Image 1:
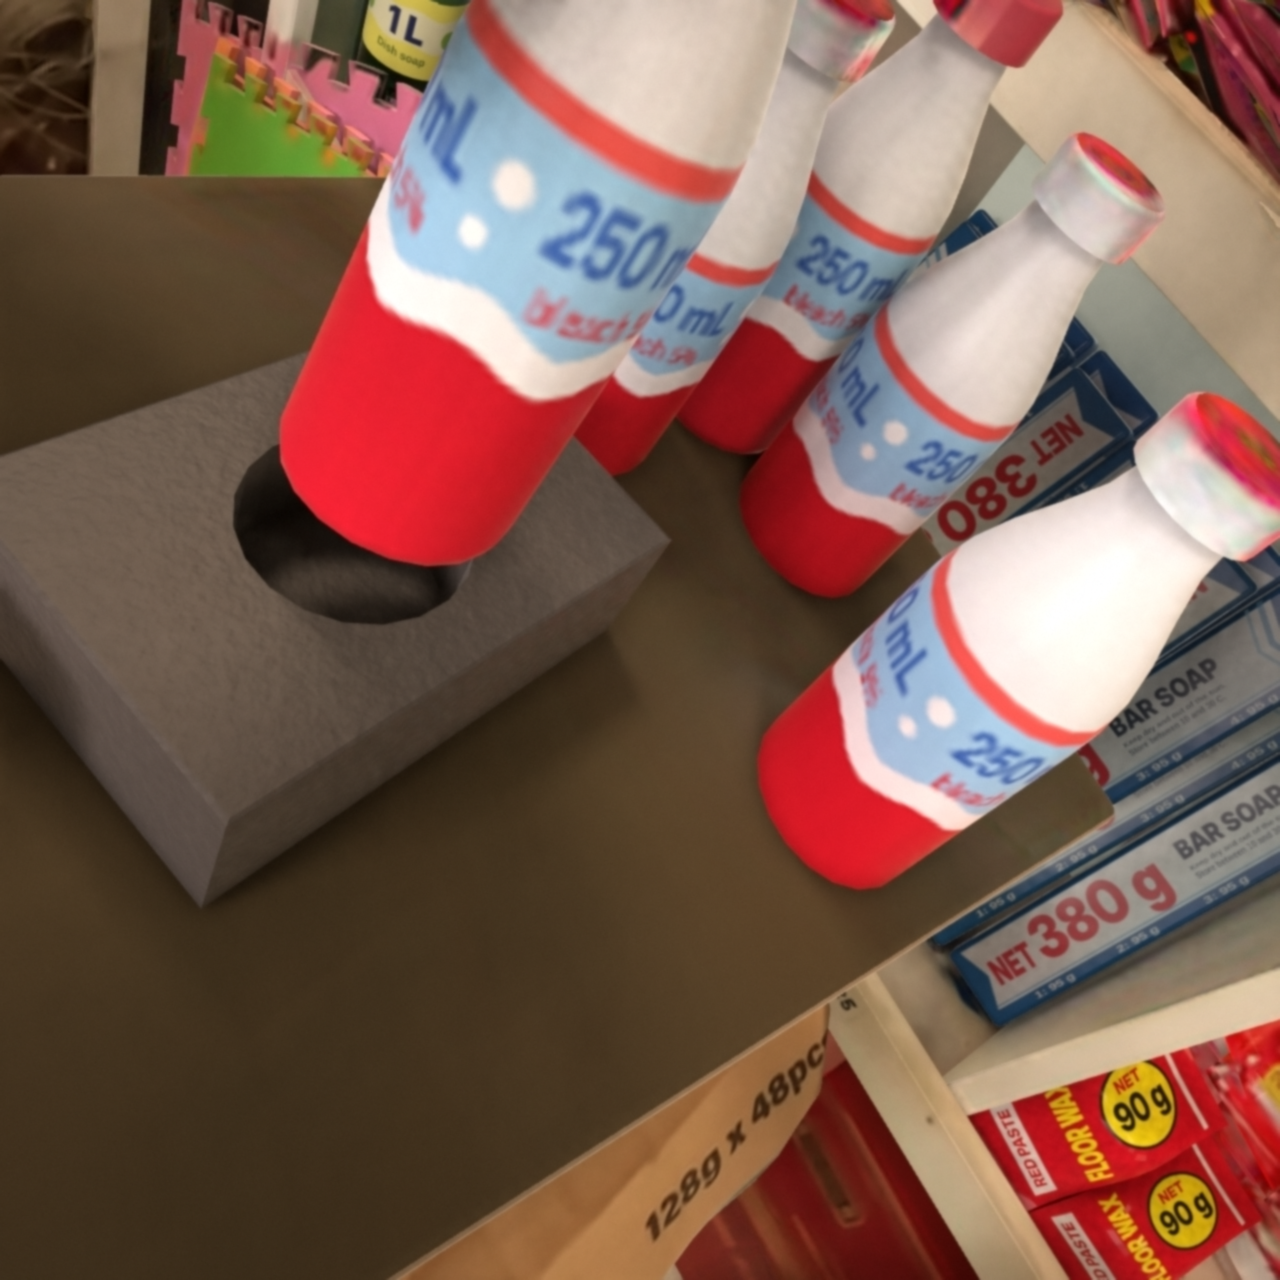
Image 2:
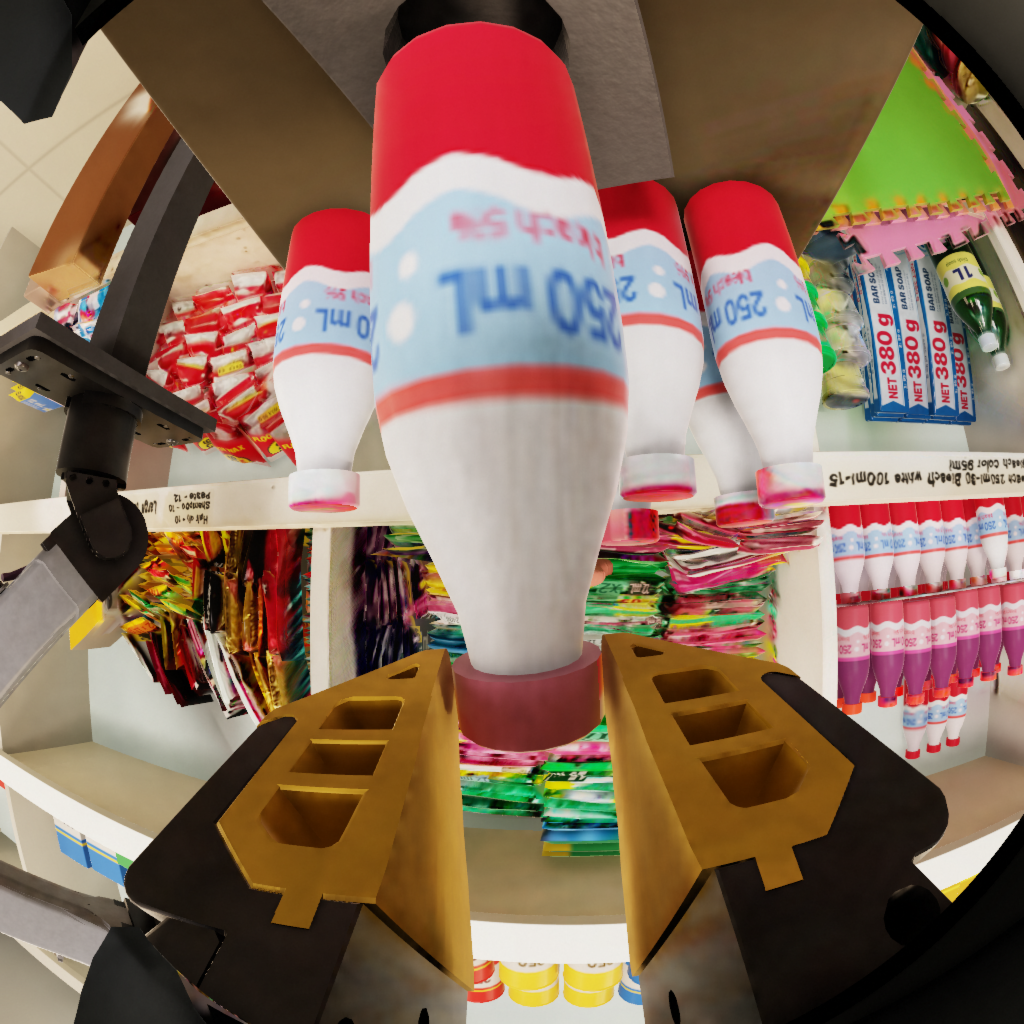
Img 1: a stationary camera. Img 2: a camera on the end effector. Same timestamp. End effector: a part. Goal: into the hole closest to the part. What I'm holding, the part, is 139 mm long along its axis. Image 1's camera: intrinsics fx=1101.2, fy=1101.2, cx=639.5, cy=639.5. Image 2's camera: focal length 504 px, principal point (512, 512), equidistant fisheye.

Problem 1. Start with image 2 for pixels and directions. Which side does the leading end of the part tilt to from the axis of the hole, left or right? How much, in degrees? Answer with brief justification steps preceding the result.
Leading end at (474, 88)
50 mm back along its center line: (489, 254)
If it were straight, that would be at (464, 225)
The difference has a component of 27.4 px right
At about 5.4 px/mm, that's 27.4 / 5.4 = 5.1 mm
Its back end leans asin(5.1 / 50) = 6° that way, so its leading end points left
=> Left, 6°

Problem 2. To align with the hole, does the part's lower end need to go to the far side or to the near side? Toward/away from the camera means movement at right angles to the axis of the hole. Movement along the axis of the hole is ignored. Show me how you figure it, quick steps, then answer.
Image 2: leading end at (474, 88), hole at (476, 54)
Image 1: leading end at (394, 482), hole at (360, 523)
Let g be the gap along the axis, d the offset away from image 2's camera, and s the offset to the right in image 2
s ≈ 0.0 mm
In image 2 it looks 9.1 mm out along the axis: 0.45 g + 0.9 d = 9.1
In image 1 it looks 9.4 mm out along the axis: 0.64 g + 0.35 d + 0.69 s = 9.4
Solving: g = 12.6 mm, d = 3.8 mm
=> Near side

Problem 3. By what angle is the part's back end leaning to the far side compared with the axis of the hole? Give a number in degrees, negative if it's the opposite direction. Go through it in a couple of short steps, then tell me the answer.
If it were straight, the part would be seen about 30° from end-on
It's seen about 41° from end-on
Its back end leans 41 - 30 = 11° to the far side, so its leading end points to the near side
=> 11

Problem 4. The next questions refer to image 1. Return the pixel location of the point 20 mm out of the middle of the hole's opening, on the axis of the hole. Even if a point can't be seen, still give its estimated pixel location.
(383, 456)

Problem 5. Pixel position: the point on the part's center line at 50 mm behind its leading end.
(513, 266)

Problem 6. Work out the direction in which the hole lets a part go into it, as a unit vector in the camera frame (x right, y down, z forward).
[-0.40, 0.52, 0.75]

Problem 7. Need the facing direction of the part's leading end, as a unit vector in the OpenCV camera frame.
[-0.52, 0.61, 0.60]

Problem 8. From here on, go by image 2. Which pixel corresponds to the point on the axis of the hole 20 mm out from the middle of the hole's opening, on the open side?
(473, 90)

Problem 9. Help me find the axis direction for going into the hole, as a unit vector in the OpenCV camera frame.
[-0.01, -0.98, 0.20]

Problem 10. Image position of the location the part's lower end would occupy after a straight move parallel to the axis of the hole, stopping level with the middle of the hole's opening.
(476, 66)

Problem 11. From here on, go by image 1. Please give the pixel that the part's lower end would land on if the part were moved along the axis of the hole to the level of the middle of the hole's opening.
(379, 522)

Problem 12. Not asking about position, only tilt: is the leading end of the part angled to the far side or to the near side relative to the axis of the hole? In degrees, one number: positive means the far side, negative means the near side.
-10

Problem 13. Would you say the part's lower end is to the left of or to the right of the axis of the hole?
Right

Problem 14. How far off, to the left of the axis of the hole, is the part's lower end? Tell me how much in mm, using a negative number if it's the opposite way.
-3.4
